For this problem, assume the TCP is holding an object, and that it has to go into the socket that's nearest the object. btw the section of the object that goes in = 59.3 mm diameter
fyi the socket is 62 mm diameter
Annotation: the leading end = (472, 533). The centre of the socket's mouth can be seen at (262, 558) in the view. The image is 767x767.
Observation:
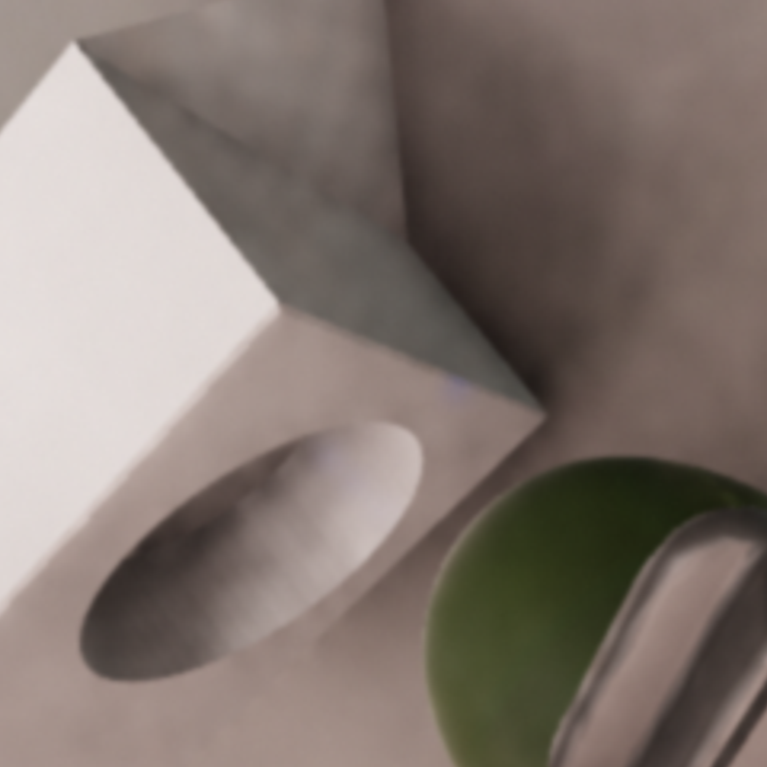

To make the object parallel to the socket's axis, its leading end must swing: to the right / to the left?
Right
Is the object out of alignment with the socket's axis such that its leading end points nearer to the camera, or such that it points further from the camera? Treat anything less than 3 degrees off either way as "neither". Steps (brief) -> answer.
If it were straight, the object would be seen about 72° from end-on
It's seen about 74° from end-on
Its rear end leans 74 - 72 = 2° further from the camera, so its leading end points nearer to the camera
=> neither
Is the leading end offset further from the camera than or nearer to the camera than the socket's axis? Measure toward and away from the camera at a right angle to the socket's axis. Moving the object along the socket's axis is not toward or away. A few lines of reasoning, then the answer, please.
Leading end at (472, 533), socket at (262, 558)
Gap along the axis ≈ 21.0 mm
Pushed straight in, it lands at (390, 430)
Its miss has a component of 27.8 px nearer to the camera
Scale that way ≈ 2.62 px/mm
Offset = 27.8 / 2.62 = 10.6 mm
=> Nearer
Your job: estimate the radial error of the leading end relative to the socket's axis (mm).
29.9 mm
